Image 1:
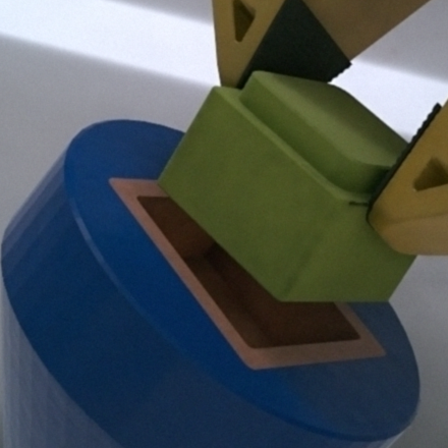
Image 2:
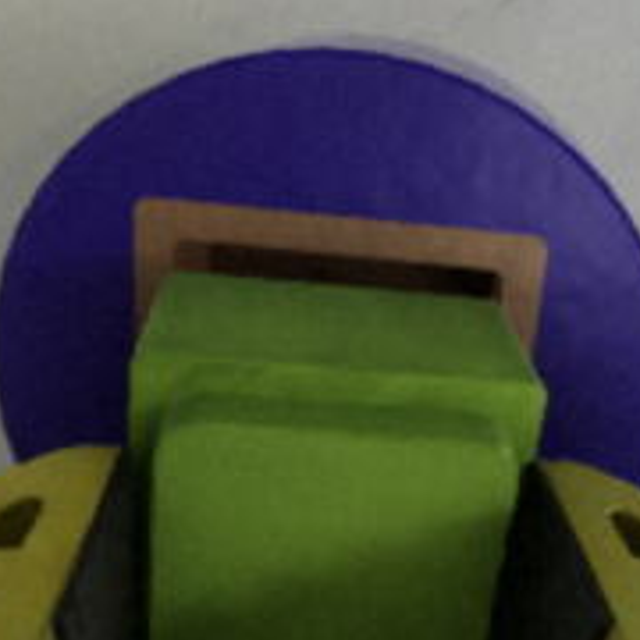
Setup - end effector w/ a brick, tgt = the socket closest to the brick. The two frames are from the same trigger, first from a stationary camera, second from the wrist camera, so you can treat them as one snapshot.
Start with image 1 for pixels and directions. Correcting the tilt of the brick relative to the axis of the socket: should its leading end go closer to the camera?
no
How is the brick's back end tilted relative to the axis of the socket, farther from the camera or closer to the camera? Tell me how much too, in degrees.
farther, 4°
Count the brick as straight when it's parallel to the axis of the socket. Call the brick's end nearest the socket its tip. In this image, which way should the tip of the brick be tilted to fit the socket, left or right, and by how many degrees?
Left, 8 degrees
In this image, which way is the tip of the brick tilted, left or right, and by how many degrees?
Right, 8 degrees
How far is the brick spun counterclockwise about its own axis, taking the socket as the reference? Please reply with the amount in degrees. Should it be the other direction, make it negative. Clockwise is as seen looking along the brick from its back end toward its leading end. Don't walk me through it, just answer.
-3
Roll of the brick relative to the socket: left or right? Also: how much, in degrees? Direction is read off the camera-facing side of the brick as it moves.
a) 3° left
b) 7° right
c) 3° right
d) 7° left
a
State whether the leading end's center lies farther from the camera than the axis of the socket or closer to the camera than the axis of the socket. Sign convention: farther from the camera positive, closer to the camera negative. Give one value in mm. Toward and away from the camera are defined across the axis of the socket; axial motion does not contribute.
0.2
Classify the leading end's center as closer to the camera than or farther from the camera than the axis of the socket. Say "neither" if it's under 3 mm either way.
neither
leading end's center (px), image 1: [273, 243]
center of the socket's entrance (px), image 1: [251, 269]
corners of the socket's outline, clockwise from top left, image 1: [133, 195], [252, 199], [363, 339], [250, 349]
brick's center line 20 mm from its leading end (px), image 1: [335, 143]
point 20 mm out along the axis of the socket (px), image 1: [324, 184]
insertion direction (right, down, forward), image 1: [-0.59, 0.71, 0.38]
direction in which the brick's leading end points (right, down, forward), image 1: [-0.49, 0.82, 0.30]
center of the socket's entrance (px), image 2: [328, 404]
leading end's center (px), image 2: [320, 433]
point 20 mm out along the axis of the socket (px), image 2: [296, 507]
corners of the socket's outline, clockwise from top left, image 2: [172, 237], [504, 271], [467, 554], [172, 522]
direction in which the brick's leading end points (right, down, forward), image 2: [-0.10, -0.36, 0.93]
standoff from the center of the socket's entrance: 6.1 mm
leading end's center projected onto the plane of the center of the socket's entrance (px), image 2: [328, 406]
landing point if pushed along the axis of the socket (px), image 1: [251, 268]
